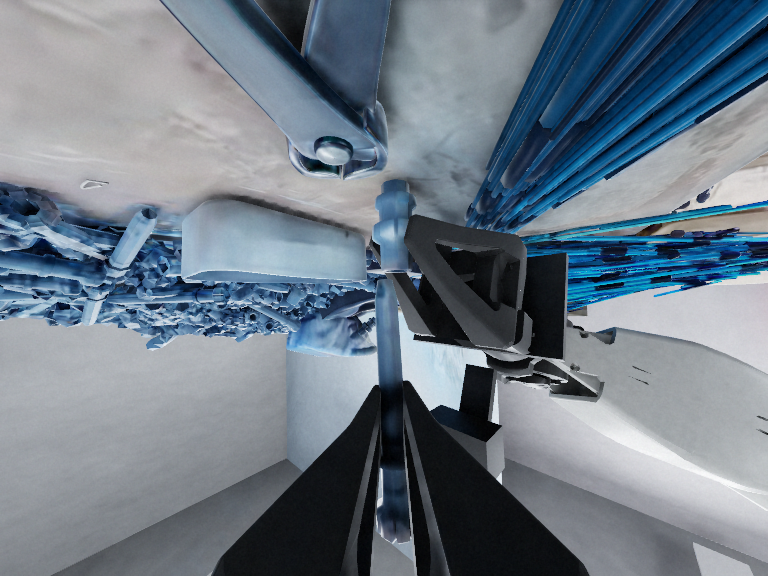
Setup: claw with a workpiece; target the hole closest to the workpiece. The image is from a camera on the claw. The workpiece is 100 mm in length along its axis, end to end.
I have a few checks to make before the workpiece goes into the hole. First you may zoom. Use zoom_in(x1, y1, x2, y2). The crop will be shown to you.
zoom_in(310, 230, 430, 350)
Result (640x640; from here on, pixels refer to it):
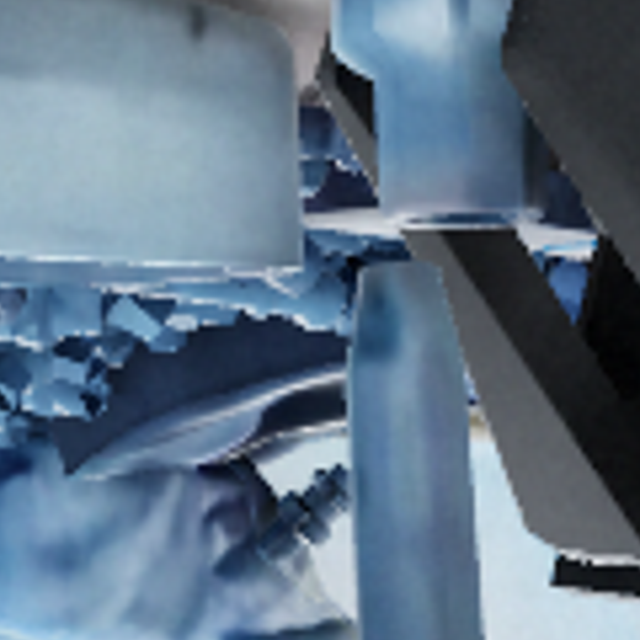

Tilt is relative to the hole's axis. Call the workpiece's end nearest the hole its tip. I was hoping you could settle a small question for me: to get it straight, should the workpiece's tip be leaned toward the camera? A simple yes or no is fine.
Yes

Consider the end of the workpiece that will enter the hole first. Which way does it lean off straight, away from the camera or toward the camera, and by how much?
Away from the camera, 6.5°

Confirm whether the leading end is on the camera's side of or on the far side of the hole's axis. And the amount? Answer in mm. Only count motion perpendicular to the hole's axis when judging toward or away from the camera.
Hard to tell from this view: somewhere between 13.0 mm to the camera's side and 5.0 mm to the far side. A closer look or another angle would help.

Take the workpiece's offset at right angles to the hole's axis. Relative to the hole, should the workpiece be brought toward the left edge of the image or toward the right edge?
It should be brought toward the right edge.

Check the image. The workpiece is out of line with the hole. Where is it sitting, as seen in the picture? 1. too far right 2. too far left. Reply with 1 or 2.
2

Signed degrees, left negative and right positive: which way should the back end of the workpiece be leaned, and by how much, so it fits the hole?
-1.9°

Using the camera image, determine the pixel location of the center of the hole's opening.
[463, 219]

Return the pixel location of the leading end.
[399, 269]

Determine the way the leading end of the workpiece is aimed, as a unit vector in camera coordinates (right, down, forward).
[-0.06, -0.99, 0.16]

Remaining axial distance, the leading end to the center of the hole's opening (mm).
4.7 mm

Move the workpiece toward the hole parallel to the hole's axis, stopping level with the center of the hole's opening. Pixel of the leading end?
[397, 214]

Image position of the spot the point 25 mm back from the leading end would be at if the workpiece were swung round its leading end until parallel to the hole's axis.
[407, 560]
